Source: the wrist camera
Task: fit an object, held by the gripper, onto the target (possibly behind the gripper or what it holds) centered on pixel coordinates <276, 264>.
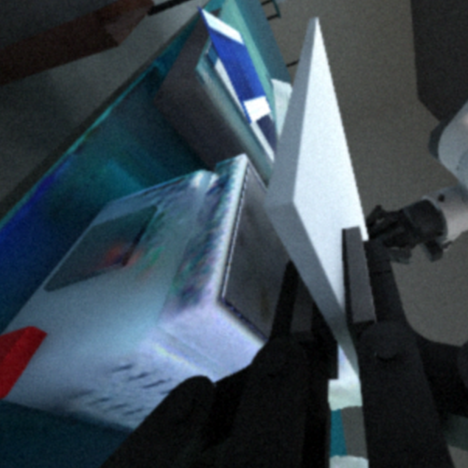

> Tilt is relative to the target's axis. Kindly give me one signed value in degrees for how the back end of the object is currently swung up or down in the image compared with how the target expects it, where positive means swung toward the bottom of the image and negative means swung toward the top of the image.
+8°
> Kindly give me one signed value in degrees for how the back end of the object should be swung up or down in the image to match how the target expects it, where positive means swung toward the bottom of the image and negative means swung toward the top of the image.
-8°
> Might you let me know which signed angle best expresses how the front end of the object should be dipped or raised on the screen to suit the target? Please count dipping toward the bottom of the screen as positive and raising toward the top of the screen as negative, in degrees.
+8°
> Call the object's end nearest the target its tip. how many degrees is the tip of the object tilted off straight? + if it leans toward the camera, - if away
-2°
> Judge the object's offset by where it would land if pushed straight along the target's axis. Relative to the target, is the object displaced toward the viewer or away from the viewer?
Toward the viewer
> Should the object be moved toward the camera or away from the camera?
away from the camera
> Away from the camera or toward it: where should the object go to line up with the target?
Away from it
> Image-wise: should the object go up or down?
Down
